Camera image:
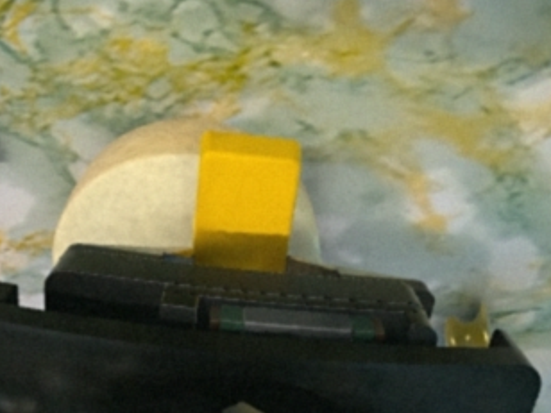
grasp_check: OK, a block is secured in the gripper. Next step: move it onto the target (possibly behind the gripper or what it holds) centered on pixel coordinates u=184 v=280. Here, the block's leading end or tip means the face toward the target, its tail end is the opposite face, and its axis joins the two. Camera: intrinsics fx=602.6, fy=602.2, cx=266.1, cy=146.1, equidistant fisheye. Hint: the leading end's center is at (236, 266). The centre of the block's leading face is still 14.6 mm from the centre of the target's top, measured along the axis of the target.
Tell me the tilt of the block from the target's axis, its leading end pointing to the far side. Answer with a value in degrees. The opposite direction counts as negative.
+3.2

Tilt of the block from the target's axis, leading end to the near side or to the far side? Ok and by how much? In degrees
far side, 3.2 deg

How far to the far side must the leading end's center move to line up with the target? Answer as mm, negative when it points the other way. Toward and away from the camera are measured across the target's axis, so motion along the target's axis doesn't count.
+19.3
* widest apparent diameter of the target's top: 271 px
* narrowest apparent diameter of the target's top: 217 px
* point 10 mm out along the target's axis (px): (181, 297)
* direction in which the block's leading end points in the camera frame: [-0.03, -0.35, 0.94]
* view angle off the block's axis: 31.9 deg
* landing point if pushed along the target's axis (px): (237, 242)
